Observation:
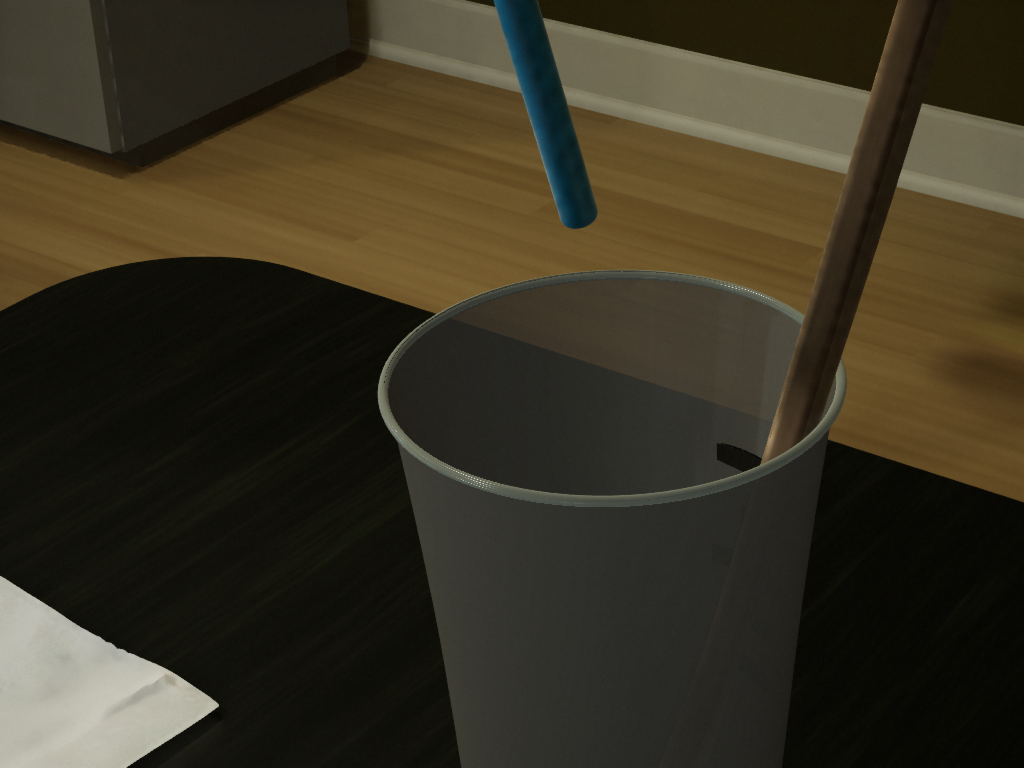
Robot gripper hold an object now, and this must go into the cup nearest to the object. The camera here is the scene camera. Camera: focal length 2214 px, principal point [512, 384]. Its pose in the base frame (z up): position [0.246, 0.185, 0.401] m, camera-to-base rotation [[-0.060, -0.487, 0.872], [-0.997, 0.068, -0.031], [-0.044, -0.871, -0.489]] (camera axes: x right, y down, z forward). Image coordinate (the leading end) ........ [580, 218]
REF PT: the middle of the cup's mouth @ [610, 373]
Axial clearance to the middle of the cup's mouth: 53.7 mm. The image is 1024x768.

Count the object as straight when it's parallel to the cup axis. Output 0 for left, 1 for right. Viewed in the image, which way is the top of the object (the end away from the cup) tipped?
0
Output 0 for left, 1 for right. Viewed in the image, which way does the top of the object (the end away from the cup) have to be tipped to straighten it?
1
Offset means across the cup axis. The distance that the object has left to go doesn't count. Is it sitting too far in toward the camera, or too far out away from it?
Too far in toward the camera
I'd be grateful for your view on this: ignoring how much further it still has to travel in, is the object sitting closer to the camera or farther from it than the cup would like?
closer
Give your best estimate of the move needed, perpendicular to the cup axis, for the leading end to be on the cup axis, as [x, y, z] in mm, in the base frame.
[37.3, -8.1, 0.0]
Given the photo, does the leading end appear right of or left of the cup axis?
Left
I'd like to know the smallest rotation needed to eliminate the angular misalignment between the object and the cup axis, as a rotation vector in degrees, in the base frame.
[13, 14, 0]
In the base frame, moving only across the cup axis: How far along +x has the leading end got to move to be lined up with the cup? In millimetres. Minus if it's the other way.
37
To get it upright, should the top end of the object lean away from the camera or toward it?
away
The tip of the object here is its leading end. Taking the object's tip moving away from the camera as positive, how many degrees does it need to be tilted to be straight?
-14.8°
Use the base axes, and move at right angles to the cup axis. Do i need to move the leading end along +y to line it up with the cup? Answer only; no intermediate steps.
No
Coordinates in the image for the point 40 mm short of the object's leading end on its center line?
[528, 43]
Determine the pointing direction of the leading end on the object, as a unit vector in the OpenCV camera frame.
[0.24, 0.70, 0.67]
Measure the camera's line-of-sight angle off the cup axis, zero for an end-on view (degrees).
60.9 degrees
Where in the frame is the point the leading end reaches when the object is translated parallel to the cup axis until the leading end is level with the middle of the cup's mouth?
[588, 468]
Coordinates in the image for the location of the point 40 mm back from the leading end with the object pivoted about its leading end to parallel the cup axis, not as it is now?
[573, 10]
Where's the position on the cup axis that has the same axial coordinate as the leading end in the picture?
[604, 136]
